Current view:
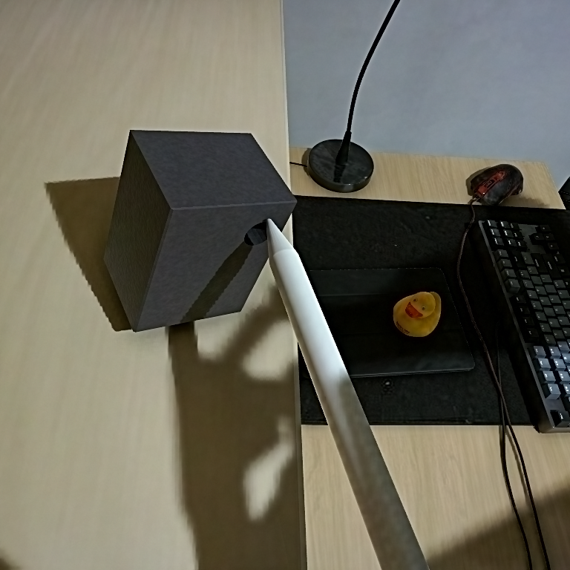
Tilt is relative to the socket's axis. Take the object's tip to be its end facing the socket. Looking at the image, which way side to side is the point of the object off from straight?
Right

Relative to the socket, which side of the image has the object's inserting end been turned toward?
Right

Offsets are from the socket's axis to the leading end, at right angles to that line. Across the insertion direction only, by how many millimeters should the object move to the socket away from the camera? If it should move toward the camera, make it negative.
+5.5 mm

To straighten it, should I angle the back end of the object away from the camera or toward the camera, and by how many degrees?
Away from the camera, 9 degrees

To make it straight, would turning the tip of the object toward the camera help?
Yes

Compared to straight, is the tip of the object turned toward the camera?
No

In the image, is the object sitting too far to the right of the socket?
Yes
